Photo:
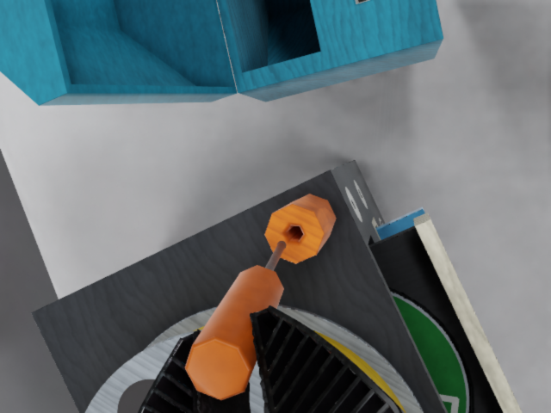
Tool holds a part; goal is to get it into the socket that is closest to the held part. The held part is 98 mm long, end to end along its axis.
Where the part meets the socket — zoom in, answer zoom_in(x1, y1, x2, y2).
zoom_in(240, 190, 340, 290)
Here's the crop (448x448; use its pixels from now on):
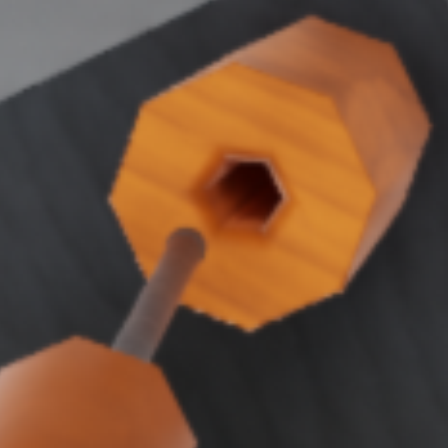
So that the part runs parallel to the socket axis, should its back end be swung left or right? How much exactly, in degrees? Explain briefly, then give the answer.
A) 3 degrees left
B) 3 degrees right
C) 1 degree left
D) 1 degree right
Leading end at (188, 242)
30 mm back along its center line: (131, 353)
If it were straight, that would be at (107, 314)
The difference has a component of 23.8 px right
At about 13.07 px/mm, that's 23.8 / 13.07 = 1.8 mm
Its back end leans asin(1.8 / 30) = 3° that way, so its leading end points left
=> A
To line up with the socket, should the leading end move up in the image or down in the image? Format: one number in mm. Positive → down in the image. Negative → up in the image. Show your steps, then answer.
Leading end at (188, 242), socket at (241, 197)
Gap along the axis ≈ 2.7 mm
Pushed straight in, it lands at (195, 236)
Its miss has a component of 41.2 px down in the image
Scale that way ≈ 11.29 px/mm
Offset = 41.2 / 11.29 = 3.6 mm
=> -3.6
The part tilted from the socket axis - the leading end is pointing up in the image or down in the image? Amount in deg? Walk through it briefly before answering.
Leading end at (188, 242)
30 mm back along its center line: (131, 353)
If it were straight, that would be at (107, 314)
The difference has a component of 38.1 px down in the image
At about 13.15 px/mm, that's 38.1 / 13.15 = 2.9 mm
Its back end leans asin(2.9 / 30) = 6° that way, so its leading end points up in the image
=> 6 degrees up
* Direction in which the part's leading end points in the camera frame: [0.15, -0.21, 0.97]
